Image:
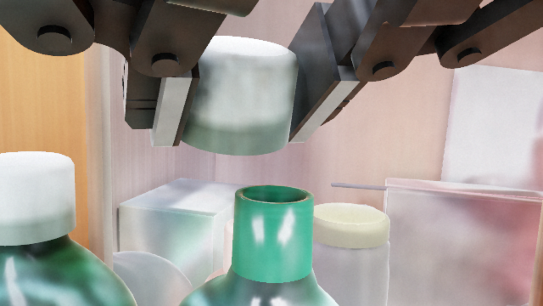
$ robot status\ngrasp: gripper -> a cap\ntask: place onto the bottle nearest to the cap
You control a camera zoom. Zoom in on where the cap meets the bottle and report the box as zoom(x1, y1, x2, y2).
zoom(90, 0, 350, 260)
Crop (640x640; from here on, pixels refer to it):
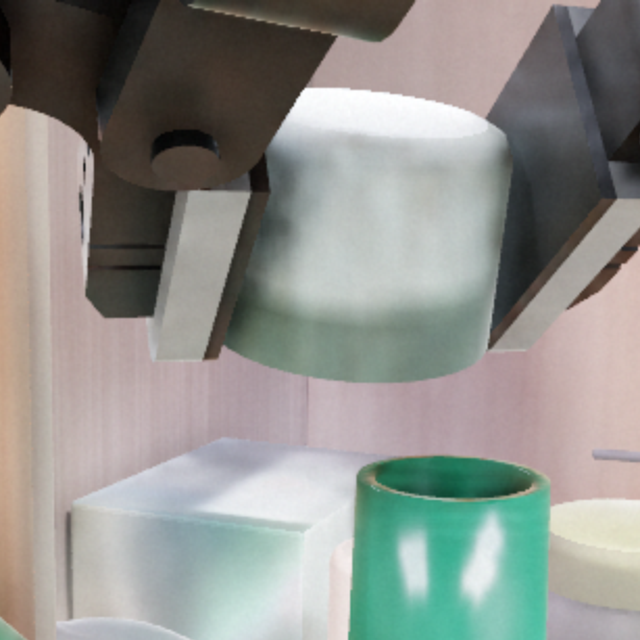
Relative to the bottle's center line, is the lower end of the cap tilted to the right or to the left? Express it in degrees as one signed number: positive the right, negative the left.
-4
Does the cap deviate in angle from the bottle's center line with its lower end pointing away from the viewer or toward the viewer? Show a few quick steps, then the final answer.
If it were straight, the cap would be seen about 83° from end-on
It's seen about 70° from end-on
Its upper end leans 83 - 70 = 13° toward the viewer, so its lower end points away from the viewer
So: Away
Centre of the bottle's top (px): [453, 477]
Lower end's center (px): [349, 327]
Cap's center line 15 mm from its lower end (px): [361, 195]
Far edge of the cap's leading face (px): [358, 284]
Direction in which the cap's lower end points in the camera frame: [-0.12, 0.92, 0.38]
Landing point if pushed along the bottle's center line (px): [346, 471]
